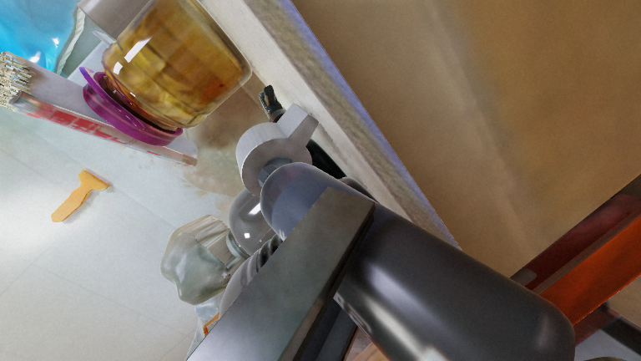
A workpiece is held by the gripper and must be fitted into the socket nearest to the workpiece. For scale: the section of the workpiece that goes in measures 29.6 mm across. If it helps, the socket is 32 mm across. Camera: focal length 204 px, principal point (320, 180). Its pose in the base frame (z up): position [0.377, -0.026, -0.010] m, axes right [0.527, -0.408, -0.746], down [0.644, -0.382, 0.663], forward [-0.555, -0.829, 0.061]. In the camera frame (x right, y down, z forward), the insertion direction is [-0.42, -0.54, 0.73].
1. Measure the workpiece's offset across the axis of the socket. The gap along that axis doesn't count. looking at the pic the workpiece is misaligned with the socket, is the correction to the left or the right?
to the right
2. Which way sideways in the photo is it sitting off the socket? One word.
left
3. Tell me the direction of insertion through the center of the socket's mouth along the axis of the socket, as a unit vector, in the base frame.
[-0.97, -0.23, 0.00]
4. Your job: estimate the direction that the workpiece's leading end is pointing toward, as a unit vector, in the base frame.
[-0.96, -0.12, 0.25]
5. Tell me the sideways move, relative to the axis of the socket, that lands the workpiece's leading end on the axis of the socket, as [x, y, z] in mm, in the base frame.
[3.7, -15.1, -3.6]
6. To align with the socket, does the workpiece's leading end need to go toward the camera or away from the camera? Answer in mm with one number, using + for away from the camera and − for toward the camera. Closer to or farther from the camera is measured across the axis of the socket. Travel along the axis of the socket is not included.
13.3
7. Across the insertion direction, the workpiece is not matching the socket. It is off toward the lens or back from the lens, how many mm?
Toward the lens, 13.3 mm.
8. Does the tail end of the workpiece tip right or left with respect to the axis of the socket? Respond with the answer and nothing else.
right
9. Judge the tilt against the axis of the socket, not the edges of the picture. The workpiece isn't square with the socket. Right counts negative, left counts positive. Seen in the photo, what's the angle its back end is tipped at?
-16°
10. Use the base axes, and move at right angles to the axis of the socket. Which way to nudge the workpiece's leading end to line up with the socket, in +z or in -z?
-z
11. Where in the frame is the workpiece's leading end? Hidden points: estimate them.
(269, 176)
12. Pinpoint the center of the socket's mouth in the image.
(279, 171)
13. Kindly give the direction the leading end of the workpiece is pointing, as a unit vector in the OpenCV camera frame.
[-0.65, -0.41, 0.64]
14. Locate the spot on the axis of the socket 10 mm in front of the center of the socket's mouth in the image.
(282, 177)
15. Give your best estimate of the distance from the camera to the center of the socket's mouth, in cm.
19.1 cm
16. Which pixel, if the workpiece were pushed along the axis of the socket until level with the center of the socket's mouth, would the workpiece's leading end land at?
(264, 164)
